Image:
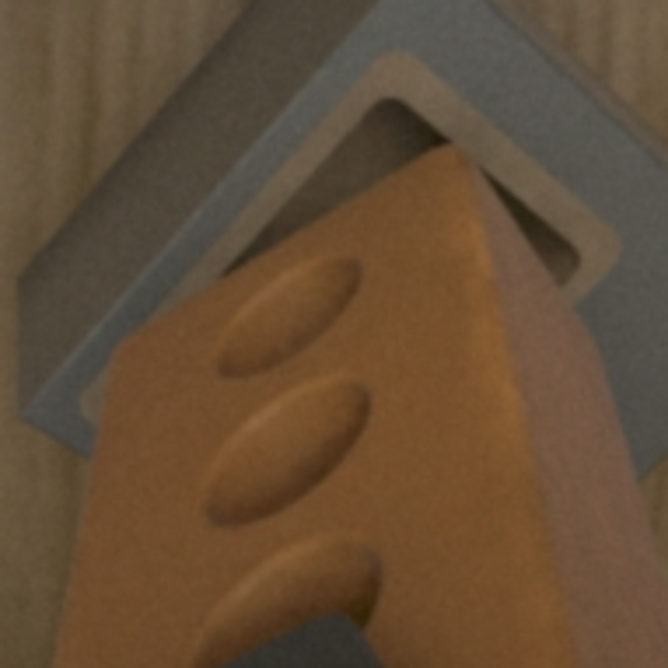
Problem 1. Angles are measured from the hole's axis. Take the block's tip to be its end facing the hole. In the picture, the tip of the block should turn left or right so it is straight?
left
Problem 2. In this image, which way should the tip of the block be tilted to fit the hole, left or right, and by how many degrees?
Left, 8 degrees
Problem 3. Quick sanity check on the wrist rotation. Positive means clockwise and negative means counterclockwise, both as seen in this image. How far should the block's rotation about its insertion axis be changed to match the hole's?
-14°
